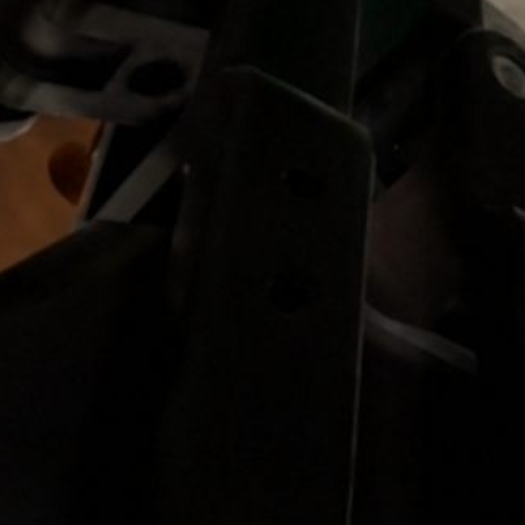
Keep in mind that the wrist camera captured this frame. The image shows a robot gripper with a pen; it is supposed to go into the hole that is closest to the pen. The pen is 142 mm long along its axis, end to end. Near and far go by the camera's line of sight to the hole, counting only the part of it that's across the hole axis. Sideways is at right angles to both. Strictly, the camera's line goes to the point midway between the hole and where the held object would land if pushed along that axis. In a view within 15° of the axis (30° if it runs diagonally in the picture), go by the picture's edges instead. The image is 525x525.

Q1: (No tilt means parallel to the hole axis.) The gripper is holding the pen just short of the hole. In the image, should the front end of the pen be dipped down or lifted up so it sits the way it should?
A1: up
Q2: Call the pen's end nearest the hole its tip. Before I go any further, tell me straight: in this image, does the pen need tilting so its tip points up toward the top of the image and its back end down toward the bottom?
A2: Yes
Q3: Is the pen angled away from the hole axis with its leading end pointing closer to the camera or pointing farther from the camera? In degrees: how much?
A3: 2.3 degrees farther
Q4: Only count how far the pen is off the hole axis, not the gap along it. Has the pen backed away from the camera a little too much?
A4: Yes
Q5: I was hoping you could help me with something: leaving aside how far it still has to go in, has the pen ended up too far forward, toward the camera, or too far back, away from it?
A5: back
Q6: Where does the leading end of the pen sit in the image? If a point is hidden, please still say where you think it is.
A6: (96, 157)
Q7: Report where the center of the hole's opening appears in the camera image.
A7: (77, 174)
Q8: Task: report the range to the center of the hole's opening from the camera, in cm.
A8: 19.5 cm
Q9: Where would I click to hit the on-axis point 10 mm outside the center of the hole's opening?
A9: (113, 149)
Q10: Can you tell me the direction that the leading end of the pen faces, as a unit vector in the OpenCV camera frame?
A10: [-0.55, 0.59, 0.59]
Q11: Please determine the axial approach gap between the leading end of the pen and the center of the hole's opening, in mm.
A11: 2.5
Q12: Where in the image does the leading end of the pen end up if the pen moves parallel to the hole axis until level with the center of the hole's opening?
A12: (87, 163)
